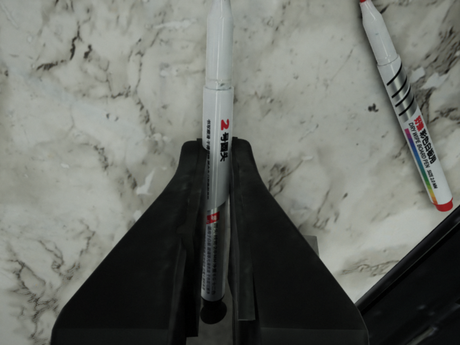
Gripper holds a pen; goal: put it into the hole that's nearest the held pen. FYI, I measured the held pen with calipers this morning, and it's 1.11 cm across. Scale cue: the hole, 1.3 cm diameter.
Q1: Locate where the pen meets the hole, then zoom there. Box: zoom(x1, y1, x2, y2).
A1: zoom(160, 230, 270, 340)
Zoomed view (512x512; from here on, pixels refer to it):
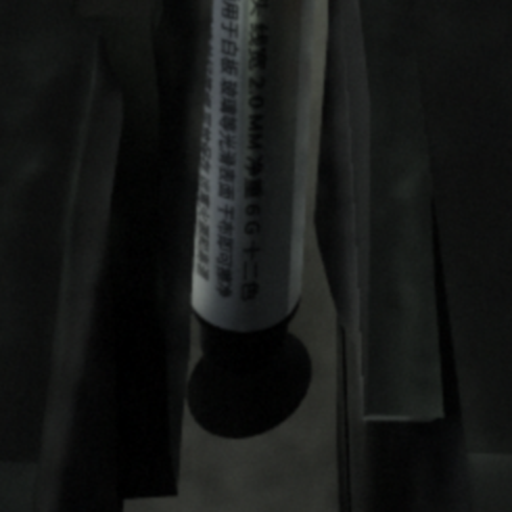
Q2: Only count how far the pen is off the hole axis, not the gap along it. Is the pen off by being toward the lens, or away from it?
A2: Away from the lens, 1.7 mm.
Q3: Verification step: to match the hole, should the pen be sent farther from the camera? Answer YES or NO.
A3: NO
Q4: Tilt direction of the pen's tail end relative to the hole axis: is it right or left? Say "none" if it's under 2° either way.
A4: Right
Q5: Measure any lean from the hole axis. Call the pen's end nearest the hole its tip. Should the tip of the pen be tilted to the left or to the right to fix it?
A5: The tip should be tilted to the right.
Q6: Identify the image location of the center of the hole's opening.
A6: [249, 380]
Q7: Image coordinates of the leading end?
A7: [242, 341]
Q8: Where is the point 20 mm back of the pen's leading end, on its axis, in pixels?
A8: [247, 190]
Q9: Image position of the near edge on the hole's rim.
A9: [268, 431]
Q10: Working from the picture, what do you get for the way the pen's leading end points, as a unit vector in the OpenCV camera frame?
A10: [-0.05, 0.89, 0.45]
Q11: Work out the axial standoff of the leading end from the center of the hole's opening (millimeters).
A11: 3.5
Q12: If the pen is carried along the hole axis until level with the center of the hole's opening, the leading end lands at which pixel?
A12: [251, 364]
